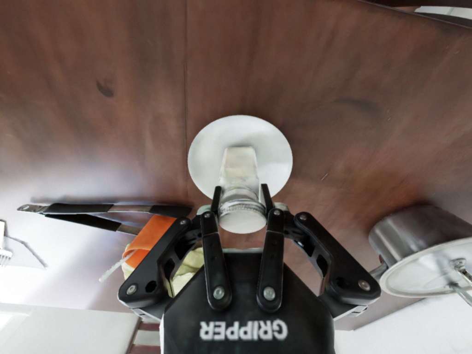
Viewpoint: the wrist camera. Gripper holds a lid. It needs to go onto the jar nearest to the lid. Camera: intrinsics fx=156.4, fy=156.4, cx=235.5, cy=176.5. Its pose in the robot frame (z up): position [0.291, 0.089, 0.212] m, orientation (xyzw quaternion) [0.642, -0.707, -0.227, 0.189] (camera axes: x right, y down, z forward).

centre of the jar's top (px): (239, 208)
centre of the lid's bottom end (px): (242, 213)
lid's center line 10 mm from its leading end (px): (242, 223)
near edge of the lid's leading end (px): (242, 198)
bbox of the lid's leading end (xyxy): [218, 198, 266, 224]
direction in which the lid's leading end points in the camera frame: [0.02, -0.71, 0.71]
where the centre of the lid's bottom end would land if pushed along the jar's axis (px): (242, 207)
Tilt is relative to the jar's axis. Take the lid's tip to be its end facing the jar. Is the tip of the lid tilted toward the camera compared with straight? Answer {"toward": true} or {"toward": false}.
{"toward": true}
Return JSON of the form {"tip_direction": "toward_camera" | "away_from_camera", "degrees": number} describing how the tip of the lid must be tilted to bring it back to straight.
{"tip_direction": "away_from_camera", "degrees": 11}
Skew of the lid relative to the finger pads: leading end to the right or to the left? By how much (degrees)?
right, 1 degree
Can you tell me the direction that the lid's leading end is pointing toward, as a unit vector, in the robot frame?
[0.18, -0.01, -0.98]
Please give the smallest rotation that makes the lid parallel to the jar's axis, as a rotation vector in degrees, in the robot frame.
[1, 10, 0]
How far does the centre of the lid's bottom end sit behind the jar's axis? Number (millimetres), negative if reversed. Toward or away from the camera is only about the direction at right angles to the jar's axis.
-1.6
